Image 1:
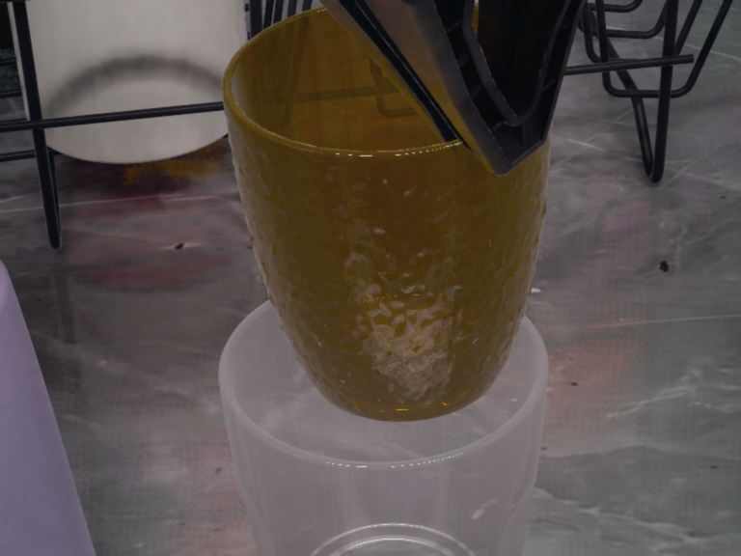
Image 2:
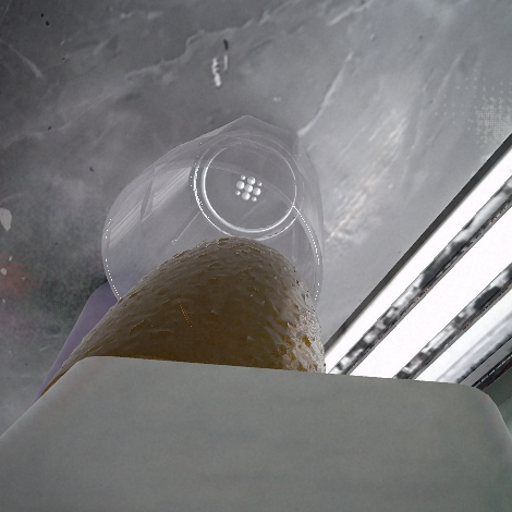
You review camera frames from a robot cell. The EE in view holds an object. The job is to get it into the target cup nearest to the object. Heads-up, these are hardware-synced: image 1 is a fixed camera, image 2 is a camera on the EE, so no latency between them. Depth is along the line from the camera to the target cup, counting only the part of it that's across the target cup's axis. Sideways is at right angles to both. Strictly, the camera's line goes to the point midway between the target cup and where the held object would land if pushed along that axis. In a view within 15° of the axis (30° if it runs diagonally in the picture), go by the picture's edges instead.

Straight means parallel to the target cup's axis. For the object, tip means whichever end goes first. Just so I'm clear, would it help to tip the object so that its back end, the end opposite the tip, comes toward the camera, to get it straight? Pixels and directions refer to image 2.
Yes
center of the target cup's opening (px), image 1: (383, 360)
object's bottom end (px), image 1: (405, 361)
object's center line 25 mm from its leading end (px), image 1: (400, 277)
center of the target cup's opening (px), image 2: (208, 270)
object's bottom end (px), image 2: (240, 295)
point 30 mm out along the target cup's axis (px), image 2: (186, 314)
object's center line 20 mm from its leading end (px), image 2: (227, 328)
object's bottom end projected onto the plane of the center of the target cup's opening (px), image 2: (245, 282)
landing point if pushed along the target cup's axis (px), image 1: (406, 391)
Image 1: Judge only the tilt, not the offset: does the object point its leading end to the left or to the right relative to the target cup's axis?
right
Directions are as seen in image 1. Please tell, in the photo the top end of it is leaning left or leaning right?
left
